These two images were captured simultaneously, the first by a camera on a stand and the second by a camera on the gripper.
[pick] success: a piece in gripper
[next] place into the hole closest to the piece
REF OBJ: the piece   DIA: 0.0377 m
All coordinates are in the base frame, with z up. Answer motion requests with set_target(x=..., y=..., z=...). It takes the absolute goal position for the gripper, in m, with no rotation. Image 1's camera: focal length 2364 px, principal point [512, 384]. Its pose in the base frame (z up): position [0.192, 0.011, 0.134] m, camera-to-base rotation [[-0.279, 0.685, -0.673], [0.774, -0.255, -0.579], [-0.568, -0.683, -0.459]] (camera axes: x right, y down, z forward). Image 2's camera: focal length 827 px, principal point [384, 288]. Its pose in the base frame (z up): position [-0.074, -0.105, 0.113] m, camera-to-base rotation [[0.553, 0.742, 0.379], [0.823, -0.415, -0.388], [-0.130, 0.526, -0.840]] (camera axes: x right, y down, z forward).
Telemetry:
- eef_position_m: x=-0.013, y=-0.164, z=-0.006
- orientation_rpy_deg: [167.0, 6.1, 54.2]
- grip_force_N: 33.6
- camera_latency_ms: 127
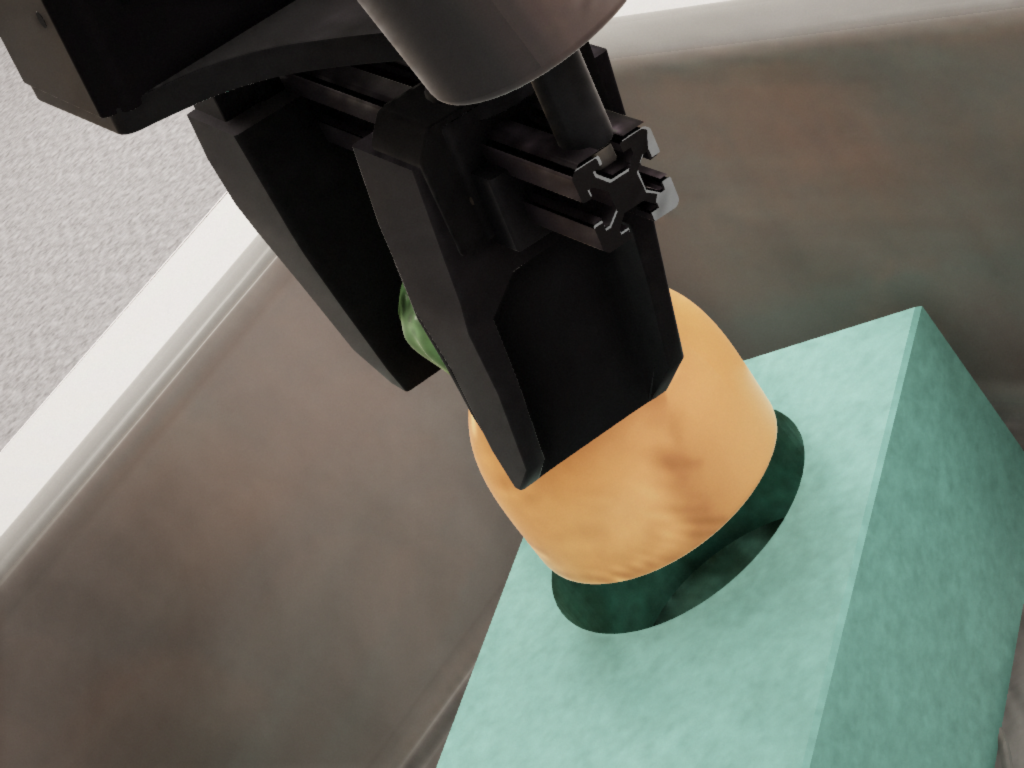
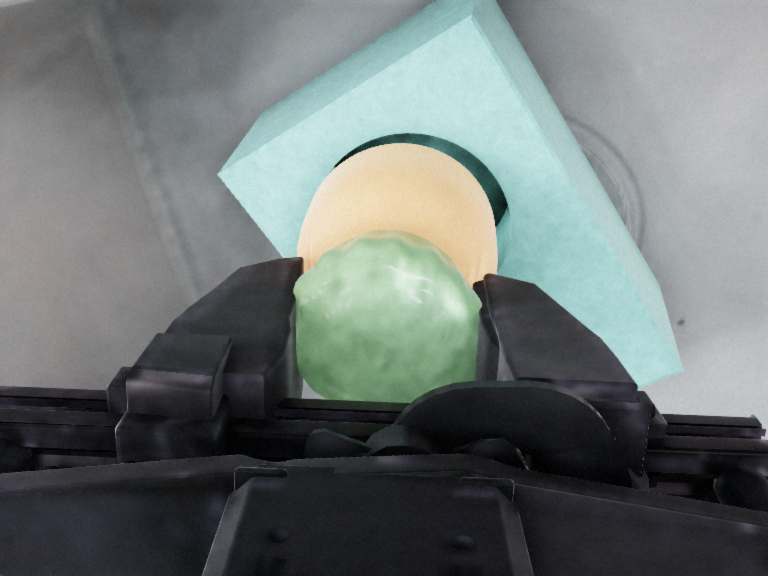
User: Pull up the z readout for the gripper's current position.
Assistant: -0.006
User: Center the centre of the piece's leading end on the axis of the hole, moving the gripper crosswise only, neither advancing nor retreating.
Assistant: set_target(x=-0.011, y=-0.163, z=-0.006)
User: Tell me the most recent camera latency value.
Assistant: 127 ms
